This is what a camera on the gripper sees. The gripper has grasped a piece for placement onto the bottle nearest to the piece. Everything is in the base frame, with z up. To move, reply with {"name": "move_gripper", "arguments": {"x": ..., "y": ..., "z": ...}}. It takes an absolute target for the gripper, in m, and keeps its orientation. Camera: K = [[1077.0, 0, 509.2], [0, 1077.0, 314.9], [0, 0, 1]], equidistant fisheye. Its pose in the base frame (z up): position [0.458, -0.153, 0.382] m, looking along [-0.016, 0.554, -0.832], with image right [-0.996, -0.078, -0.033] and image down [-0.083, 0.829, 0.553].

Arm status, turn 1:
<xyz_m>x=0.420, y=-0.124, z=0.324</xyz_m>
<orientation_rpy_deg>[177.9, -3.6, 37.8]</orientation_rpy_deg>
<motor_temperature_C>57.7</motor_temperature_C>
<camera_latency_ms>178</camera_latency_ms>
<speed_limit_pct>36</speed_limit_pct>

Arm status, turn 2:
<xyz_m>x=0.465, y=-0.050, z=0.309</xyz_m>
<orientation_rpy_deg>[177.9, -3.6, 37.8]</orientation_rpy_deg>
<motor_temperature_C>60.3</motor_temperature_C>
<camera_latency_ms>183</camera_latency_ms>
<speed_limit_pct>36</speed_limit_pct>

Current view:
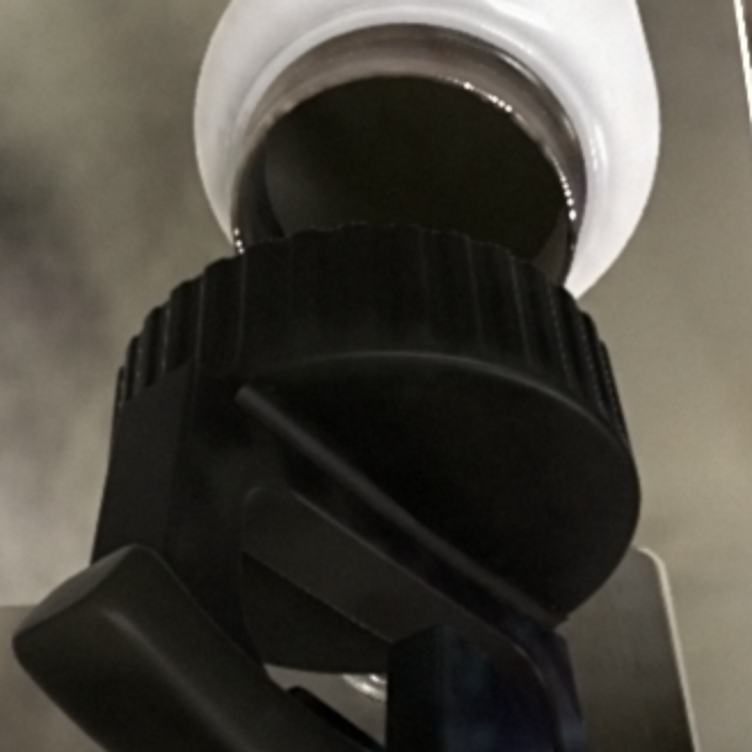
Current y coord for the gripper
-0.050
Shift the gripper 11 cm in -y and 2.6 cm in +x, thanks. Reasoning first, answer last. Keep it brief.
Now at x=0.465, y=-0.050, z=0.309
Move by x=0.026, y=-0.110, z=0.000
x: 0.465 + 0.026 = 0.491
y: -0.050 - 0.110 = -0.160
z: 0.309 + 0.000 = 0.309
=> {"name": "move_gripper", "arguments": {"x": 0.491, "y": -0.160, "z": 0.309}}
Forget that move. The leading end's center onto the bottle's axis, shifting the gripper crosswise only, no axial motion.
{"name": "move_gripper", "arguments": {"x": 0.465, "y": -0.059, "z": 0.309}}
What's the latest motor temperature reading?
60.3 C
